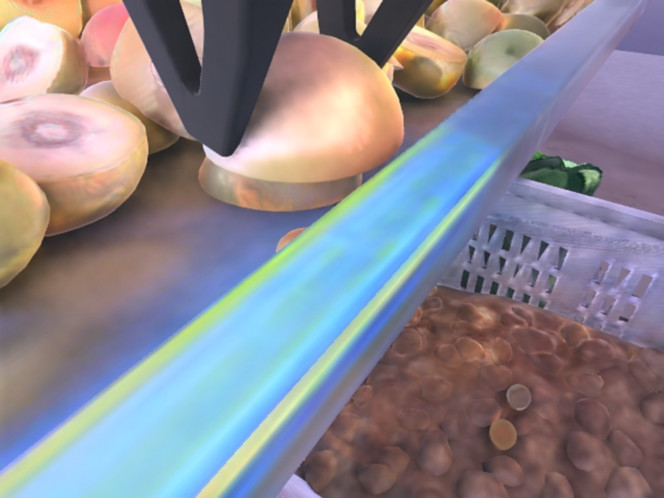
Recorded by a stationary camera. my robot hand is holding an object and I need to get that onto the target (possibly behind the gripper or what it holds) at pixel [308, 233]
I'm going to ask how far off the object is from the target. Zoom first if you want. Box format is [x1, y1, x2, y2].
[120, 0, 470, 350]
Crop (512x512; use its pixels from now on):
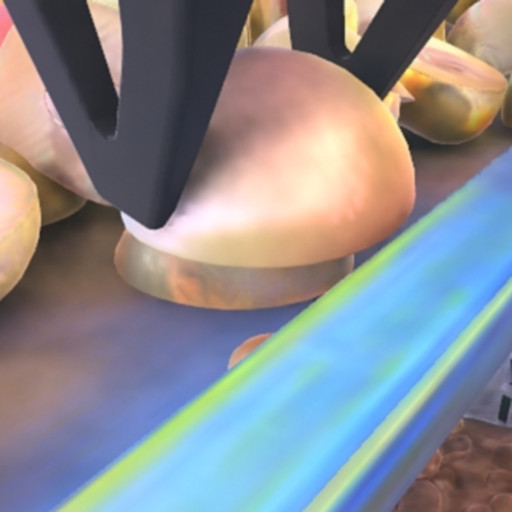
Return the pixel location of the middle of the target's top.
x=275, y=342
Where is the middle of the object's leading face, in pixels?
x=269, y=197
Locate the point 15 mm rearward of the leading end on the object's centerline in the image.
x=263, y=117
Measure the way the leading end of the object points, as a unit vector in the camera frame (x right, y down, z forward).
[0.02, 0.78, 0.63]
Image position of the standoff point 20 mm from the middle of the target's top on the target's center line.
x=269, y=267
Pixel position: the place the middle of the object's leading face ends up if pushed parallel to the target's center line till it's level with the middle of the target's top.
x=279, y=345
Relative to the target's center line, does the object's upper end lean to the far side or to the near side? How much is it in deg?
1° to the far side
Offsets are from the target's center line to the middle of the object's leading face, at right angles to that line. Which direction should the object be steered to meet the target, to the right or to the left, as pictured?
It should be steered to the left.
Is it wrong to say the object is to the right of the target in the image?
No
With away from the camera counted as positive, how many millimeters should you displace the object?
1.2 mm
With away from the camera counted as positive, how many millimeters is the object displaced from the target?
-1.2 mm
